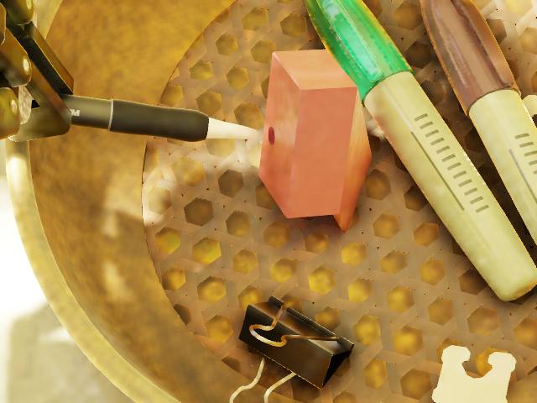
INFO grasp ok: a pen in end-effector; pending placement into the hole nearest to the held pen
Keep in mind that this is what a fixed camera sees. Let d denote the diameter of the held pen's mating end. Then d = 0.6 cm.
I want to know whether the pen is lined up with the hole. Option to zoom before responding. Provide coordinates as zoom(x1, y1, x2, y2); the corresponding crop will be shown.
zoom(180, 70, 310, 200)
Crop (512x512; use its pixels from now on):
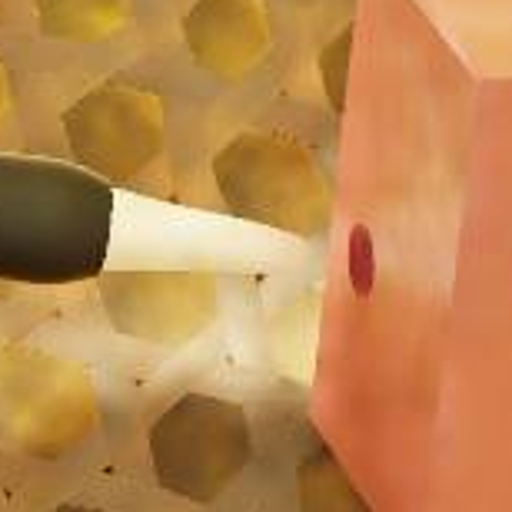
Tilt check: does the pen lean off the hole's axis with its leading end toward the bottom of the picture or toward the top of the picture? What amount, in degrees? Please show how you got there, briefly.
Leading end at x=301, y=254
20 mm back along its center line: x=71, y=224
If it were straight, that would be at x=76, y=268
The difference has a component of 44.3 px toward the top of the picture
At about 11.85 px/mm, that's 44.3 / 11.85 = 3.7 mm
Its back end leans asin(3.7 / 20) = 11° that way, so its leading end points toward the bottom of the picture
Answer: Down, 11°
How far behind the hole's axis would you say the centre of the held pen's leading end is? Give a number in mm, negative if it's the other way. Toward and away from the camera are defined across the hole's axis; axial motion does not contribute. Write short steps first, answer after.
Leading end at x=301, y=254, hole at x=361, y=260
Gap along the axis ≈ 4.6 mm
Pushed straight in, it lands at x=352, y=251
Its miss has a component of 7.7 px away from the viewer
Scale that way ≈ 3.91 px/mm
Offset = 7.7 / 3.91 = 2.0 mm
Answer: 2.0
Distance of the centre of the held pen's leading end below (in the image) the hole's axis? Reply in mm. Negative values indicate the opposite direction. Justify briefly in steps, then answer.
Leading end at x=301, y=254, hole at x=361, y=260
Gap along the axis ≈ 4.6 mm
Pushed straight in, it lands at x=352, y=251
Its miss has a component of 9.9 px toward the top of the picture
Scale that way ≈ 11.71 px/mm
Offset = 9.9 / 11.71 = 0.8 mm
Answer: -0.8
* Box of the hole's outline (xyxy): [347, 221, 374, 299]
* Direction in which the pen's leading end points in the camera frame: [0.97, 0.12, 0.22]
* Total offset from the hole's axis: 2.1 mm
